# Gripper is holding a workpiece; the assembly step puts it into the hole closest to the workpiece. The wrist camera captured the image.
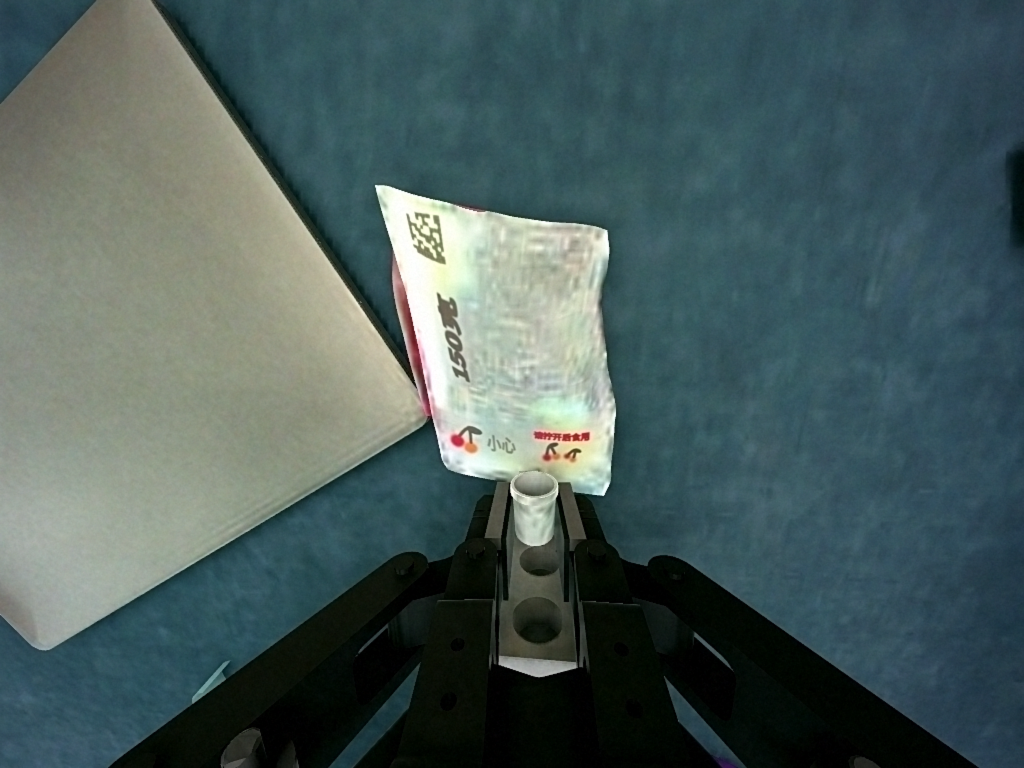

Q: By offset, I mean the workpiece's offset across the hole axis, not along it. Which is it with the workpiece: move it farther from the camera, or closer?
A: Move it closer to the camera, 9.0 mm.
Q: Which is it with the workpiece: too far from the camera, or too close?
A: Too far from the camera, 9.0 mm.
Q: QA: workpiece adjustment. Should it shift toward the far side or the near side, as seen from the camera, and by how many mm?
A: Near side, 9.0 mm
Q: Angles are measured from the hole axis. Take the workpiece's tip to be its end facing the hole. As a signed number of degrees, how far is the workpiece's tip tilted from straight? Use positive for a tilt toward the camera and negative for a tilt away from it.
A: -5°
